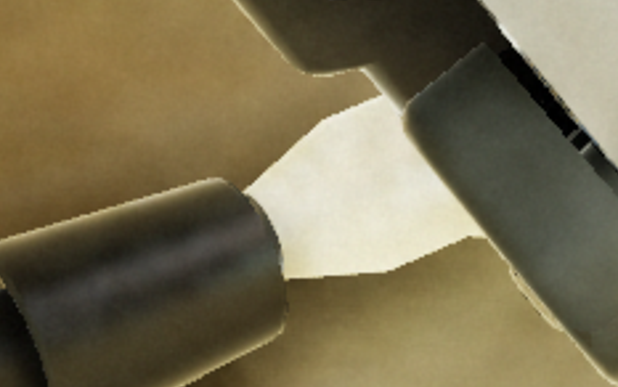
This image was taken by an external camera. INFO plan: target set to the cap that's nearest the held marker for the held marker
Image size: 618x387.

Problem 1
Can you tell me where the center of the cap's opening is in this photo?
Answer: [242, 258]
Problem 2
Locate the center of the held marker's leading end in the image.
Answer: [259, 236]
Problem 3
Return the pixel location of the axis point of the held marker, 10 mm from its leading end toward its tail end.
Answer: [357, 194]
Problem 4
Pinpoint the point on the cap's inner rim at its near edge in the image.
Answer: [270, 247]
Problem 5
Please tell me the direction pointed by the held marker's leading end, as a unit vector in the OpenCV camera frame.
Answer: [-0.84, 0.36, -0.41]
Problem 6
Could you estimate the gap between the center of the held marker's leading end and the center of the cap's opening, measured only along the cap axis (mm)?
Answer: 2
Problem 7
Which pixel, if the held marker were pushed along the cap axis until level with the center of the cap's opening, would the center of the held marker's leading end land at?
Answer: [242, 243]
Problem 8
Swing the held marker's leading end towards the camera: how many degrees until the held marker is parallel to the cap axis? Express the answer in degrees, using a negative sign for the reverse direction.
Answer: -1
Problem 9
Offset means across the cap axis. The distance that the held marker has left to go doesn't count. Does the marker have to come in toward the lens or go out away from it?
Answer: out
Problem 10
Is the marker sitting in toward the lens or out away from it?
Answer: in
